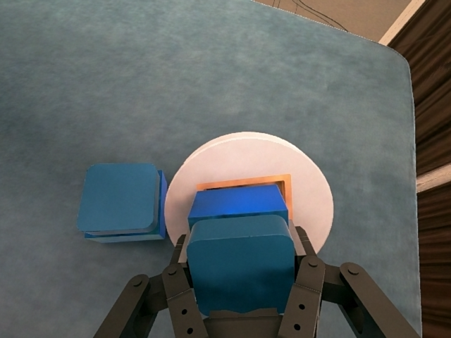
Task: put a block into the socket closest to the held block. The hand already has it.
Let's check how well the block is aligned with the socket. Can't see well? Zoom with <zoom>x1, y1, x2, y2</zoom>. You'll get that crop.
<zoom>180, 140, 340, 300</zoom>
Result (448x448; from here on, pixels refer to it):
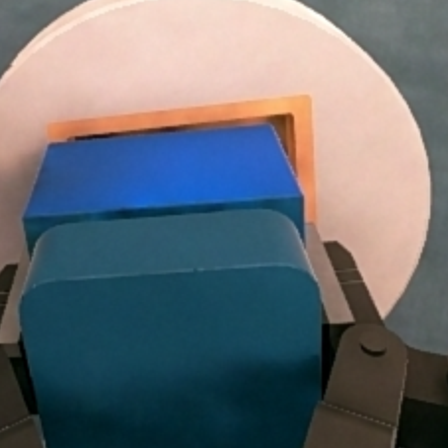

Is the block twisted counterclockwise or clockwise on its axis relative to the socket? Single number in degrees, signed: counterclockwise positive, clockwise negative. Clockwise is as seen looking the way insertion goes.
-1

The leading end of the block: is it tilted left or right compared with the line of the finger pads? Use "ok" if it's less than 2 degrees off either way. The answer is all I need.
ok

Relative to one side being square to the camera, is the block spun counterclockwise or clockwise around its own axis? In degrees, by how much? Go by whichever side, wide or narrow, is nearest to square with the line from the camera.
counterclockwise, 3 degrees

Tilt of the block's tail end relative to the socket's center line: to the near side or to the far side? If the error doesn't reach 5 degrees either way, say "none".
none
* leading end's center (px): x=168, y=229
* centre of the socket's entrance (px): x=189, y=224
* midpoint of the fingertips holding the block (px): x=170, y=262
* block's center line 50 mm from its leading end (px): x=174, y=362
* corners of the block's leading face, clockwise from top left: x=46, y=142, x=273, y=123, x=279, y=309, x=77, y=322
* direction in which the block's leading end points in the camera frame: [0.03, -0.35, 0.94]
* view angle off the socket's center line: 32 degrees
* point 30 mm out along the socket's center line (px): x=196, y=290
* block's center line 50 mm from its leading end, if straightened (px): x=173, y=359
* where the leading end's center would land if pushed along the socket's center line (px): x=168, y=226
